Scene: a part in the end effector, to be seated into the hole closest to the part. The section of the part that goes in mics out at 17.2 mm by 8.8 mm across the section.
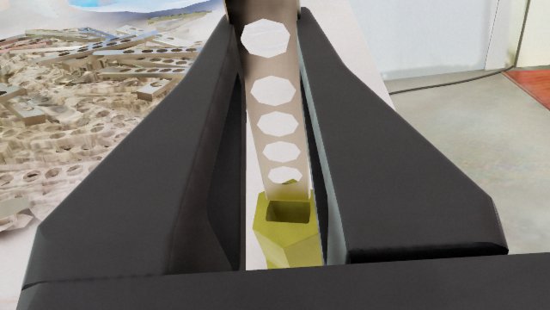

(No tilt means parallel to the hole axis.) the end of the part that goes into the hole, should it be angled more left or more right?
right
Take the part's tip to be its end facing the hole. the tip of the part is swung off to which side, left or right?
left
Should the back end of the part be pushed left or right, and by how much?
Left, 4°
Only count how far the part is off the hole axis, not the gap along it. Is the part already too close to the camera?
No
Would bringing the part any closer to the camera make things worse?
No
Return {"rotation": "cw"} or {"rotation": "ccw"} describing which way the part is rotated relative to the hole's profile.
{"rotation": "ccw"}
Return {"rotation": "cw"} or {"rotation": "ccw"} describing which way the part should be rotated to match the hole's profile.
{"rotation": "cw"}
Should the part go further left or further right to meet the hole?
left
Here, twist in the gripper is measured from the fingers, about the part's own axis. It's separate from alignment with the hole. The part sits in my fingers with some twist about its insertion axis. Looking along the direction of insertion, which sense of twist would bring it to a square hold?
Counterclockwise
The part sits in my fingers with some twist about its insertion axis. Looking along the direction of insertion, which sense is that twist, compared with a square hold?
Clockwise
